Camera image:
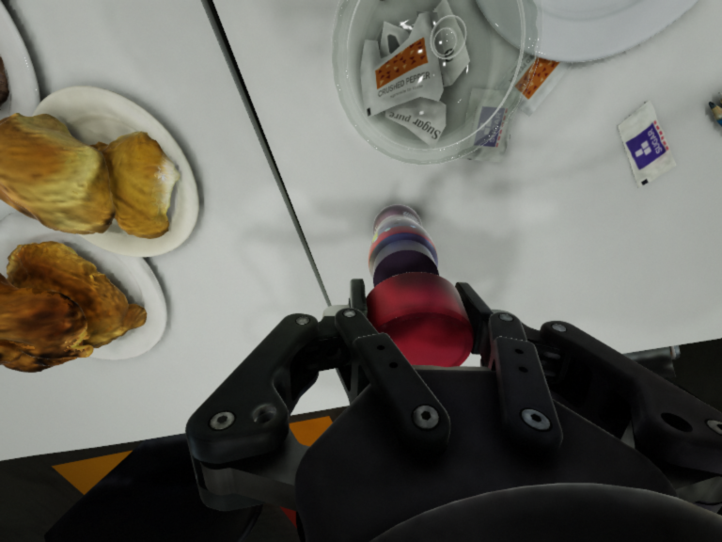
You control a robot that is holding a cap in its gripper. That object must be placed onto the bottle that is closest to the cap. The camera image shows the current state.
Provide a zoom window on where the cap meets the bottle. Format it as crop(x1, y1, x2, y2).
crop(320, 210, 500, 390)
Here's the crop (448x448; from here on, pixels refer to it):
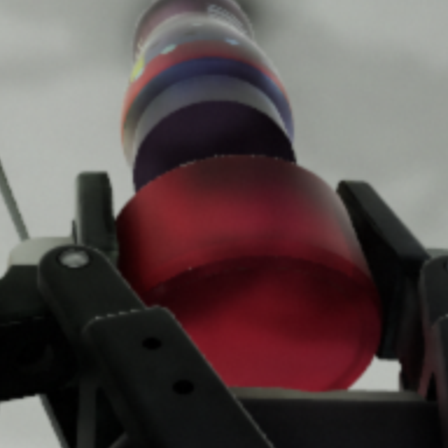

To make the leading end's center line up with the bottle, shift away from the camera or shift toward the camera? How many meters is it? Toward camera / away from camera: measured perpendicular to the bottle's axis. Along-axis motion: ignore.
away, 0.0004 m

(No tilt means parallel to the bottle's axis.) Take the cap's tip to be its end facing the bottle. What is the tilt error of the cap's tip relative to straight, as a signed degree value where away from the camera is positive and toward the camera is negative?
-11°
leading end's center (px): [226, 249]
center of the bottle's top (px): [213, 175]
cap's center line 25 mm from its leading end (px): [242, 342]
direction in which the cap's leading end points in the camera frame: [0.01, -0.59, 0.80]
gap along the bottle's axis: 0.0346 m
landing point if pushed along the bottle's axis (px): [213, 174]
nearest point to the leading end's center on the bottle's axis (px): [226, 250]
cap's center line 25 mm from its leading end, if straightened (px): [239, 323]
